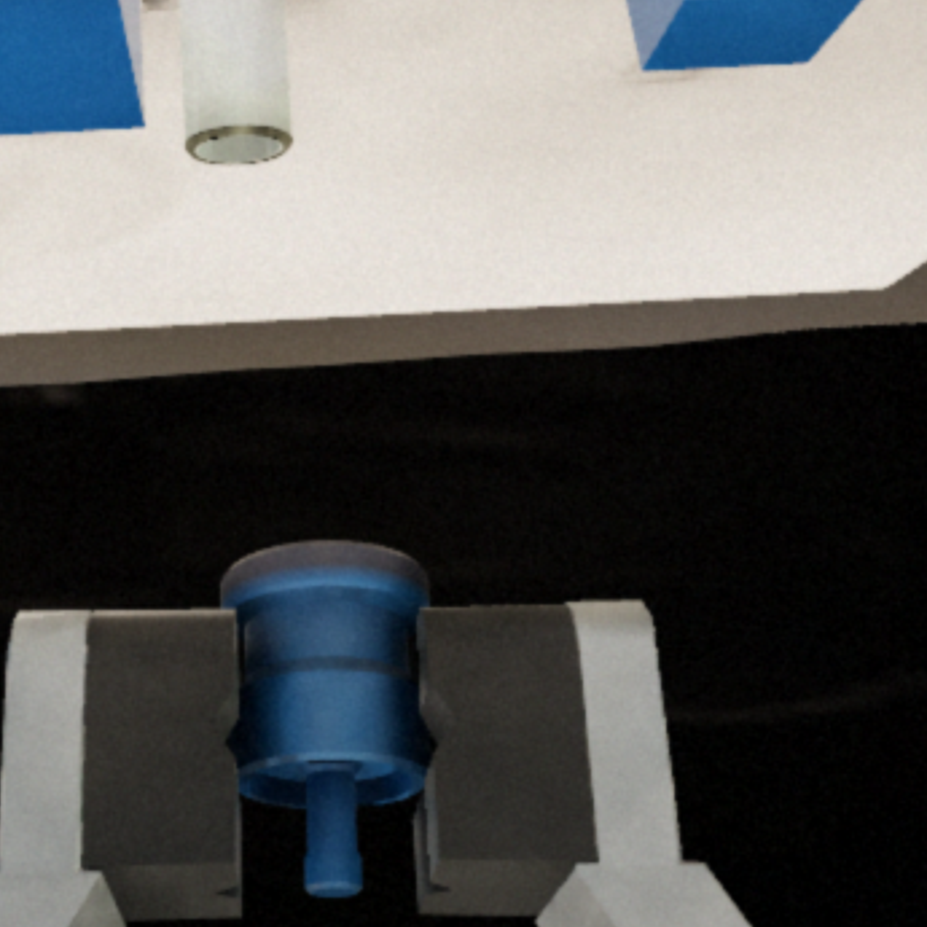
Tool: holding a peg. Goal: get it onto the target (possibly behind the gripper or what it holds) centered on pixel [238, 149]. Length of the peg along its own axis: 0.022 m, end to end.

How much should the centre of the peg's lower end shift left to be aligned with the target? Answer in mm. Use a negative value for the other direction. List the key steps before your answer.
Leading end at (323, 578), target at (238, 149)
Gap along the axis ≈ 34.0 mm
Pushed straight on, it lands at (298, 109)
Its miss has a component of 61.6 px right
Scale that way ≈ 13.35 px/mm
Offset = 61.6 / 13.35 = 4.6 mm
Final answer: 4.6
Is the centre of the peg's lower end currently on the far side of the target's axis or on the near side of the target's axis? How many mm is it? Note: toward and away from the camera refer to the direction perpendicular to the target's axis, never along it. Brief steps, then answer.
Leading end at (323, 578), target at (238, 149)
Gap along the axis ≈ 34.0 mm
Pushed straight on, it lands at (298, 109)
Its miss has a component of 36.7 px to the near side
Scale that way ≈ 4.29 px/mm
Offset = 36.7 / 4.29 = 8.6 mm
Final answer: near side, 8.6 mm
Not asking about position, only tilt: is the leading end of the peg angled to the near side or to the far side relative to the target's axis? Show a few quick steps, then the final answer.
If it were straight, the peg would be seen about 86° from end-on
It's seen about 68° from end-on
Its back end leans 86 - 68 = 18° to the near side, so its leading end points to the far side
Final answer: far side
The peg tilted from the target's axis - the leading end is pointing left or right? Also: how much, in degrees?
right, 2°
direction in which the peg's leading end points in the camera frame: [0.00, -0.91, 0.41]
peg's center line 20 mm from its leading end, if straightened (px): (339, 867)
